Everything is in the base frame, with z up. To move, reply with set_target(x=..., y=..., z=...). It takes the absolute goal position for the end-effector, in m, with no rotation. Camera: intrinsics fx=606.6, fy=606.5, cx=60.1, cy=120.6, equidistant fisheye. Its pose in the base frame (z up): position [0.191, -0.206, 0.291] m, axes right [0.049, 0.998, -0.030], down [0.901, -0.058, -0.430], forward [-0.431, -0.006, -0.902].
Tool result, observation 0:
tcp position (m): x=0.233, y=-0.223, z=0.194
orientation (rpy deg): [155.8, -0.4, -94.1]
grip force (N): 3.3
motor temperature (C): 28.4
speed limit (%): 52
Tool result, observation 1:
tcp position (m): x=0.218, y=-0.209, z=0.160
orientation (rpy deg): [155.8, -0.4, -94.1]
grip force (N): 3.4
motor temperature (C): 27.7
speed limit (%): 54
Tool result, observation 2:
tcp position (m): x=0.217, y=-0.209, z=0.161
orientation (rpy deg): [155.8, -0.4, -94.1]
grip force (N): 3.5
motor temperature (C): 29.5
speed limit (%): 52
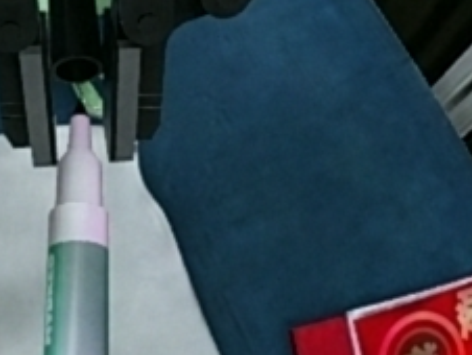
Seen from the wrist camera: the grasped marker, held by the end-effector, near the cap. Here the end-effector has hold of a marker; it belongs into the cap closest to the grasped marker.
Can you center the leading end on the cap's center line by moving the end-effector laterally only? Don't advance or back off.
set_target(x=0.217, y=-0.209, z=0.161)

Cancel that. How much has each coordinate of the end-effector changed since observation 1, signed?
x=-0.001, y=0.000, z=0.001

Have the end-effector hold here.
set_target(x=0.217, y=-0.209, z=0.161)
